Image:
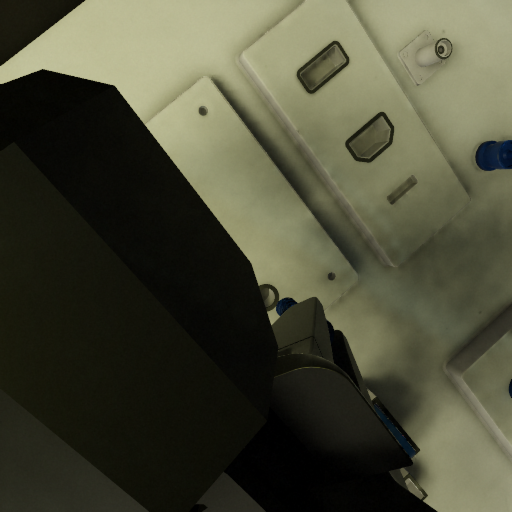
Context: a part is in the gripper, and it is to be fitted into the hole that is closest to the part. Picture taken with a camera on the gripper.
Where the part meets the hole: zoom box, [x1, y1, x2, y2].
[220, 250, 320, 350]
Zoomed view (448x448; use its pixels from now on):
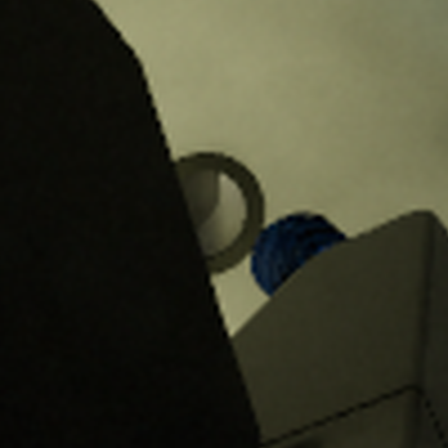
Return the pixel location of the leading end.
[294, 254]
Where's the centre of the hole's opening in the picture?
[203, 215]
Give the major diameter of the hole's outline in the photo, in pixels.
91
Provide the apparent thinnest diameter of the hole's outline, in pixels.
84
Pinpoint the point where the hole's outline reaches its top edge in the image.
[203, 171]
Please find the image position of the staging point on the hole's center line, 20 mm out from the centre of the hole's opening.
[260, 271]
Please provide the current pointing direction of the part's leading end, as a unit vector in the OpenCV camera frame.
[-0.30, -0.24, 0.92]
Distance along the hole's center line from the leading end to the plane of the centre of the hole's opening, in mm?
28.5 mm
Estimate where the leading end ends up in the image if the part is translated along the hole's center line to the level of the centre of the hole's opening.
[208, 177]
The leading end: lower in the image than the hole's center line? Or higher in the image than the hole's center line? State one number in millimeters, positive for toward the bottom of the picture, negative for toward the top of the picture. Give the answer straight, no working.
-3.8
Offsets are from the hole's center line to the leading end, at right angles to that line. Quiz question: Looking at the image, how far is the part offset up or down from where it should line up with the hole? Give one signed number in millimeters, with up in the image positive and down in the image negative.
+3.8 mm
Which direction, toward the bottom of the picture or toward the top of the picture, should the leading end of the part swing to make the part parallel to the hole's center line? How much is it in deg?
Can't tell exactly from this view: probably between 0° and 36° down. I'd look again from closer, or from another side.
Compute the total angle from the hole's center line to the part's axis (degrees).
6
